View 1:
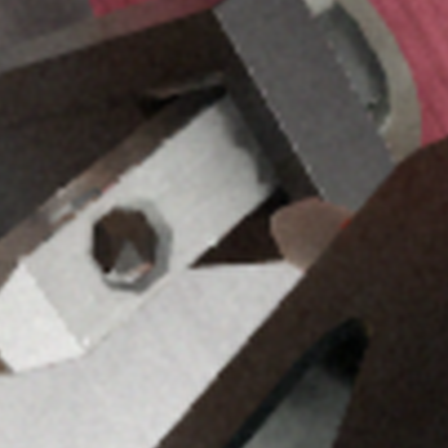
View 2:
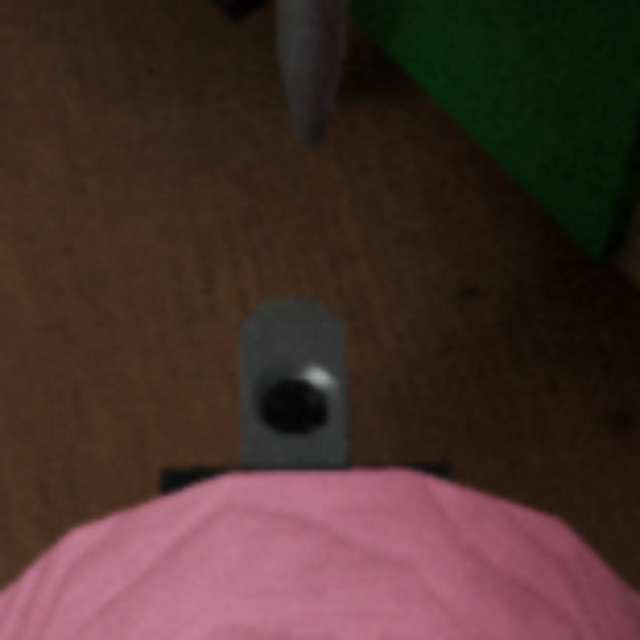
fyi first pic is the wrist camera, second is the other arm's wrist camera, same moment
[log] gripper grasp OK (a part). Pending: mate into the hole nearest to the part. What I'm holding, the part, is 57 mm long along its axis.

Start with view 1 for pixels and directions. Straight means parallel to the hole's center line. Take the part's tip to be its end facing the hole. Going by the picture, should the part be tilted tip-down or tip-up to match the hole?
tip-down
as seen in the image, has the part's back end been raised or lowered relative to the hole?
it's been lowered.
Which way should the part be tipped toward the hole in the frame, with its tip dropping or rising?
dropping
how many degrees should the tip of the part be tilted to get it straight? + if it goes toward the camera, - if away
+15°
